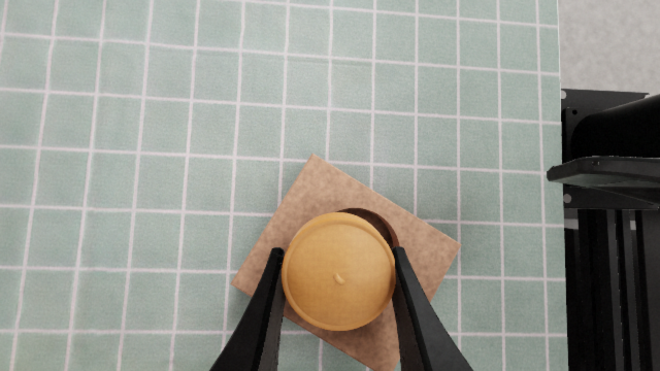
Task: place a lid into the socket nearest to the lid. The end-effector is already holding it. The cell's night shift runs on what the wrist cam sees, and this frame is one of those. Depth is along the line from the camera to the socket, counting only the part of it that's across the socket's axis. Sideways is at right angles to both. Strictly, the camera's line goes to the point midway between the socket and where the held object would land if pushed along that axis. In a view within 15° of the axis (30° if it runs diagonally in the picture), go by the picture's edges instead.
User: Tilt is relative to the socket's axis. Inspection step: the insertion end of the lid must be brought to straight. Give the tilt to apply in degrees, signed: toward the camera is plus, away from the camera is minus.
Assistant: -5°
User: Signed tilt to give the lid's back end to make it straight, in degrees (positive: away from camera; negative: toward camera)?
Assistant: -5°
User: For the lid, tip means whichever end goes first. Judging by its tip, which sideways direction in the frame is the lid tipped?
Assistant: Right
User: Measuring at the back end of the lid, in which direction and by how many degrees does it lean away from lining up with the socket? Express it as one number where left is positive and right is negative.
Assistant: +6°
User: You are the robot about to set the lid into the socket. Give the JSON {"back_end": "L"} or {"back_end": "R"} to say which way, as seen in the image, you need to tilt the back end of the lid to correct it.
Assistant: {"back_end": "R"}
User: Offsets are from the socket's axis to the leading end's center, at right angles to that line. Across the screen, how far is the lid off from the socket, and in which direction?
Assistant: 12.1 mm to the left
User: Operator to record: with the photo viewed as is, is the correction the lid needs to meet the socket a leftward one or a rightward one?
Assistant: Rightward
